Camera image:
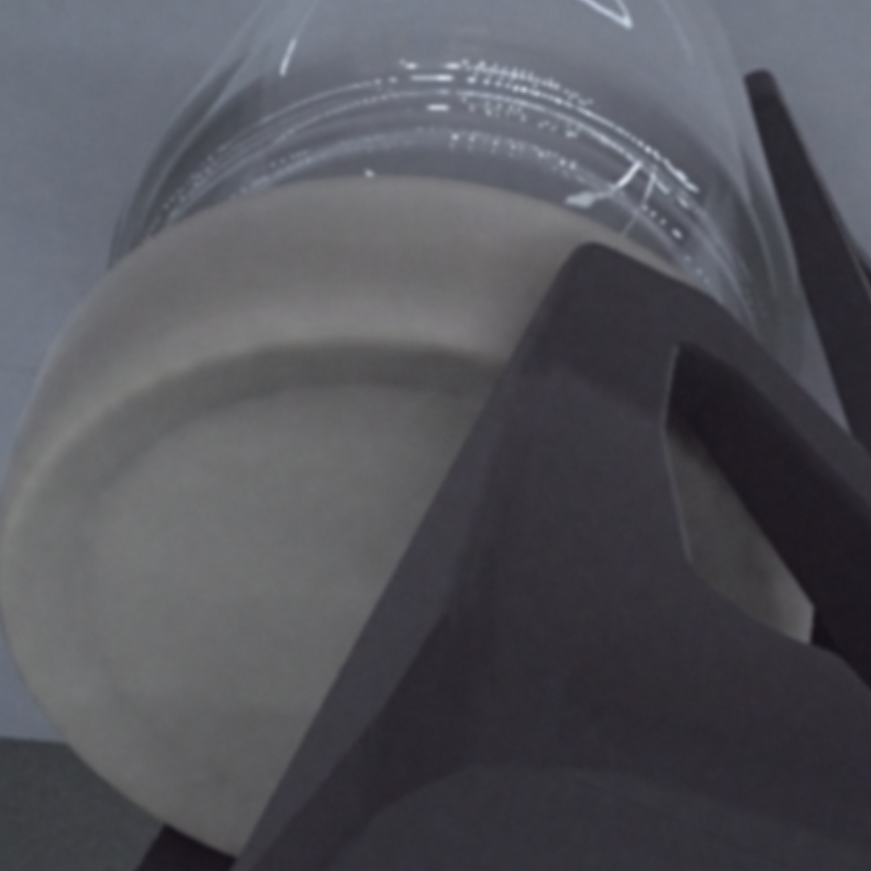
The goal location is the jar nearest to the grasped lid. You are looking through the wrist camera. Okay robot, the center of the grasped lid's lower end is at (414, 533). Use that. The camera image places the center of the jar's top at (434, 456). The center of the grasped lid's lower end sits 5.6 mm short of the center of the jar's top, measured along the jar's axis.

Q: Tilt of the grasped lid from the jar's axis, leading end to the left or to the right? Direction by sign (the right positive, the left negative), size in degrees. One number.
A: 0
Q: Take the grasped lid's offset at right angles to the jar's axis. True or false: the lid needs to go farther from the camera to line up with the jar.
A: False
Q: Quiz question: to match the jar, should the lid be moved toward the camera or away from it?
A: Toward it
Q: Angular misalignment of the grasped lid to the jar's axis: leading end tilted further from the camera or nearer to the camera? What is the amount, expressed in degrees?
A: Nearer, 5°
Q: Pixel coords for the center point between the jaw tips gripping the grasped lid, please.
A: (407, 585)
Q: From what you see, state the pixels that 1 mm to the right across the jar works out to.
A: 9.2
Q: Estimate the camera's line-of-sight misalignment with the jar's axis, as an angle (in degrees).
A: 33°
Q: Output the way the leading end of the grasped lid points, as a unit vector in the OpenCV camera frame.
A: [0.09, -0.65, 0.75]
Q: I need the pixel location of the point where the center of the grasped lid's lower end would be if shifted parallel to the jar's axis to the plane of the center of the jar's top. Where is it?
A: (419, 504)
